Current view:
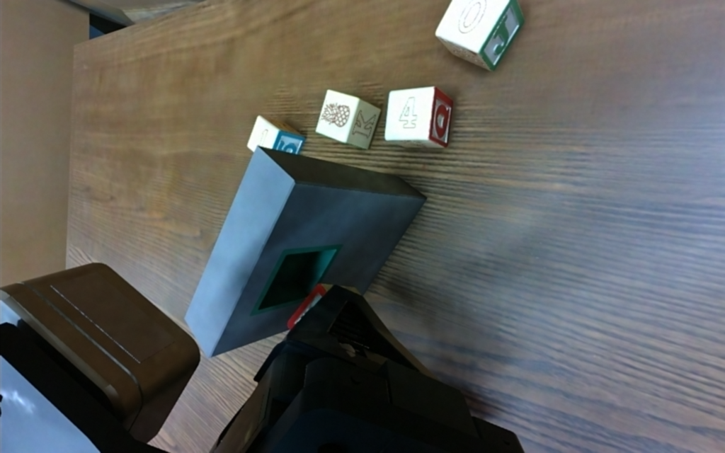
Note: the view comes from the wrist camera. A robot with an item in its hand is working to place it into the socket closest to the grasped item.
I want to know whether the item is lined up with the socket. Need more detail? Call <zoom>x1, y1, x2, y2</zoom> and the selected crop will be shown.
<zoom>170, 200, 340, 370</zoom>
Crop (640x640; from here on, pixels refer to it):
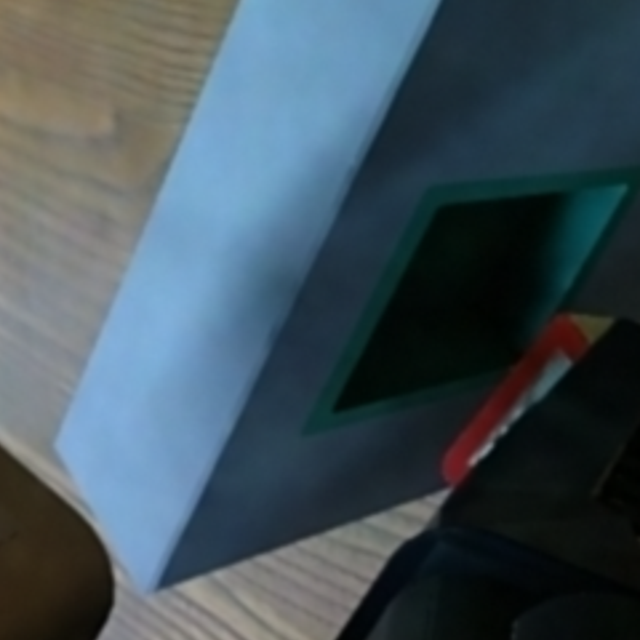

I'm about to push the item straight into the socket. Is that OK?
No. Swing the item's rear end 6° right and 6° to the far side, pivoting on its leading end. Twist it 10° counterclockwise, as seen from its rear end. Move the item 16.5 mm to the near side. Then guide it straight in.

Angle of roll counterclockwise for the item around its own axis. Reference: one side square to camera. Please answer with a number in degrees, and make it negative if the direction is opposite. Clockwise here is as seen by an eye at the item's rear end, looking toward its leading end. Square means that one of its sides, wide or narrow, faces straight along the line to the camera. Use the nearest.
31
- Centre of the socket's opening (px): (487, 293)
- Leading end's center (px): (571, 389)
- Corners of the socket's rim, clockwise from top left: (438, 205), (629, 184), (524, 363), (329, 414)
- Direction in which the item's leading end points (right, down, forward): [-0.57, -0.61, 0.56]
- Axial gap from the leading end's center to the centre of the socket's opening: 12.1 mm
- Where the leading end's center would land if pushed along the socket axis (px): (522, 332)
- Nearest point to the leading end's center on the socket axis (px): (539, 354)
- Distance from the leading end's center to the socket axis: 16.5 mm
